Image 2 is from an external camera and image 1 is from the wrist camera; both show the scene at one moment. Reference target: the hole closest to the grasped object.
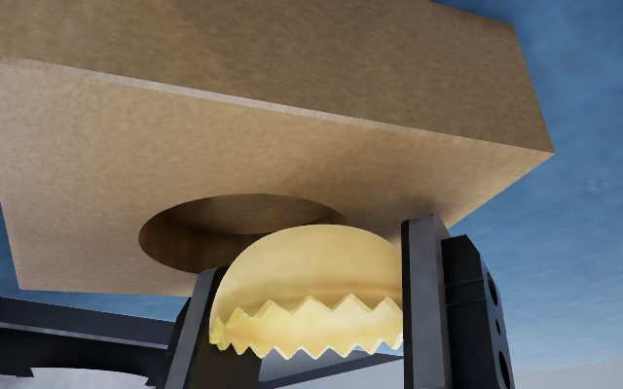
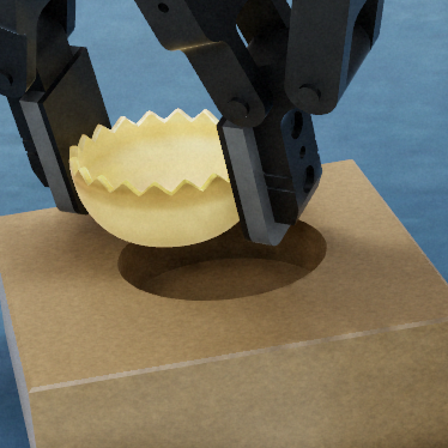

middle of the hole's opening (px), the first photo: x=248, y=242
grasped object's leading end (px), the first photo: x=317, y=244
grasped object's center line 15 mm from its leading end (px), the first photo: x=320, y=309
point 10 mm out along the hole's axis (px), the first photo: x=249, y=283
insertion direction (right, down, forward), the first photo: [-0.07, -0.89, 0.46]
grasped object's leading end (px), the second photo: x=173, y=226
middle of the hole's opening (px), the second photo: x=221, y=253
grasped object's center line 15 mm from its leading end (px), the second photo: x=168, y=169
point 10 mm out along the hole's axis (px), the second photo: x=217, y=214
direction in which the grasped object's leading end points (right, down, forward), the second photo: [0.09, 0.91, 0.40]
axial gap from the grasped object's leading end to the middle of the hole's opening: 2.9 mm
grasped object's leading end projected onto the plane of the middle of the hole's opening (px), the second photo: x=174, y=237
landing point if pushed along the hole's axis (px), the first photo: x=316, y=232

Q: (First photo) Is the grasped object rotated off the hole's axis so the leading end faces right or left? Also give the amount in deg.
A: 2 degrees right

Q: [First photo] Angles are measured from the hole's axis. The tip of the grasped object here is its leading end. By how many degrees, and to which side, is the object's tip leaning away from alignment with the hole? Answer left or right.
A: 2 degrees, right

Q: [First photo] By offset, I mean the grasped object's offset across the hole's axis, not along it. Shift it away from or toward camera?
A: Away

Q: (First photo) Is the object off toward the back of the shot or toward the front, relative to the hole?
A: Toward the front
